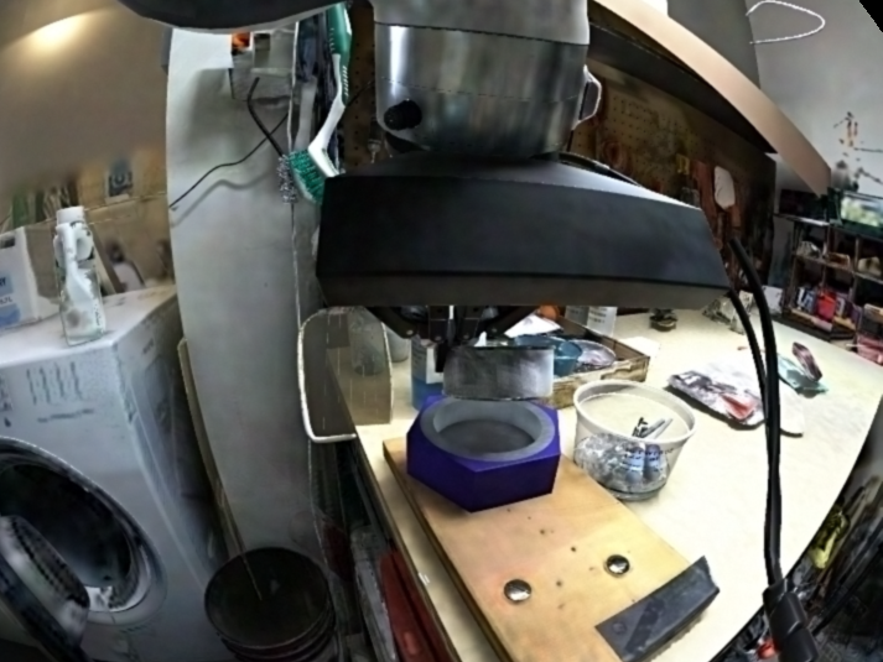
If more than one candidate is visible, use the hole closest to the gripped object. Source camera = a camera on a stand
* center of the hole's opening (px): (488, 422)
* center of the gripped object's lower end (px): (497, 393)
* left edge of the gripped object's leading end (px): (442, 392)
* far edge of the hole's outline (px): (490, 398)
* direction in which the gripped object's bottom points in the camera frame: [0.00, 1.00, 0.04]
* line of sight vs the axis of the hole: 60.2 deg
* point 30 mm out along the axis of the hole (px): (491, 387)
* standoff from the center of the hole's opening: 27 mm
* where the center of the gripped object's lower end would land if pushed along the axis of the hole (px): (494, 424)
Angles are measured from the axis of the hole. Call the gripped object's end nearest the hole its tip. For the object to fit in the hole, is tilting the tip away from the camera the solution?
Yes
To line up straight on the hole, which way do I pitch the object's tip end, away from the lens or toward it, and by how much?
Away from the lens, 18.0°
